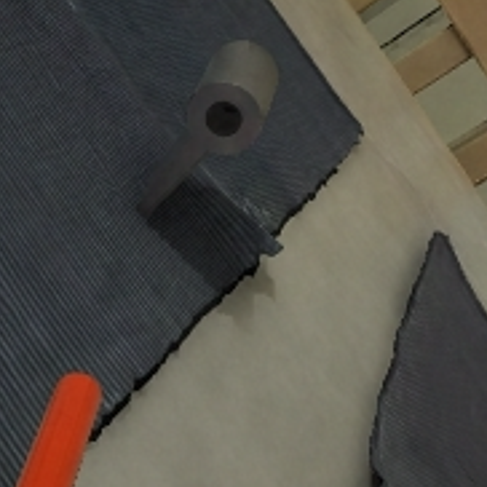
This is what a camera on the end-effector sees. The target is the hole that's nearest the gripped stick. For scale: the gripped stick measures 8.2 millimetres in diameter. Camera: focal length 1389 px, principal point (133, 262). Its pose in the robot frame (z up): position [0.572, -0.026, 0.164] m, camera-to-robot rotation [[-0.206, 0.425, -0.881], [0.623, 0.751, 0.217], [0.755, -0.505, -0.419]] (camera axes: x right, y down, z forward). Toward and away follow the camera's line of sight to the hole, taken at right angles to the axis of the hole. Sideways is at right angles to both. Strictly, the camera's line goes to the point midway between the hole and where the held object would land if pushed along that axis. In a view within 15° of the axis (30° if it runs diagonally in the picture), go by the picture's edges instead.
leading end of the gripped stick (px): (78, 392)
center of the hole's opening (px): (223, 119)
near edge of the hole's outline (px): (231, 103)
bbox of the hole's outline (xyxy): [205, 101, 242, 136]
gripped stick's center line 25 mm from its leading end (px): (50, 471)
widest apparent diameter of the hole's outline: 38 px
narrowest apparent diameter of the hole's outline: 35 px
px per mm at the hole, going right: 3.6
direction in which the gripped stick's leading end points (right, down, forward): [0.14, -0.40, 0.90]
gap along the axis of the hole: 164 mm
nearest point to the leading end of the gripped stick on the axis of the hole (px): (82, 437)
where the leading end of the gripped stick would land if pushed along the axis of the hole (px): (222, 88)

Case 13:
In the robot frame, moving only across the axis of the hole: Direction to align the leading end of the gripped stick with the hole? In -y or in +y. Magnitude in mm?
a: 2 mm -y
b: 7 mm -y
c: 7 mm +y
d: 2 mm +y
c

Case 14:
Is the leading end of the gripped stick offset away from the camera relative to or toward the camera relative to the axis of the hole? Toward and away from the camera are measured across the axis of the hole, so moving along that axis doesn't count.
toward

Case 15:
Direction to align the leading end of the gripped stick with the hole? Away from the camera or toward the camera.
away

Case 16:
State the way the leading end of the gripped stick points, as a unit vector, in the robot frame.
[-1.00, -0.02, -0.07]

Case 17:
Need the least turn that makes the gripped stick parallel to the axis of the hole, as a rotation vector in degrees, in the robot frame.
[0, 4, -1]

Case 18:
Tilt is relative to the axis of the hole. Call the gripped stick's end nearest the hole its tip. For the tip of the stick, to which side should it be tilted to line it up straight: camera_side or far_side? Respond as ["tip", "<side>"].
["tip", "camera_side"]

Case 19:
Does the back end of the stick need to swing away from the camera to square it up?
Yes
